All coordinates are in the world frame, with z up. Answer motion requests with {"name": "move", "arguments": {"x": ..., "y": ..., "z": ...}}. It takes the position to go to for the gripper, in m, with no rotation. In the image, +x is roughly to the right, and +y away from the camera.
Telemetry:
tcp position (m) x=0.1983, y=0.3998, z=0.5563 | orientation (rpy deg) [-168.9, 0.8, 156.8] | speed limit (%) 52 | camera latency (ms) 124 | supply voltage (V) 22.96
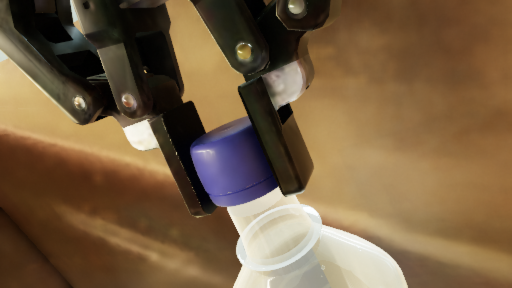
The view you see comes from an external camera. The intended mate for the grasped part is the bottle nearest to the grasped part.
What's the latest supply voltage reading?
22.96 V
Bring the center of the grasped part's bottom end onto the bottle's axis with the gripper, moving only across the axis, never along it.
{"name": "move", "arguments": {"x": 0.1986, "y": 0.3981, "z": 0.5563}}
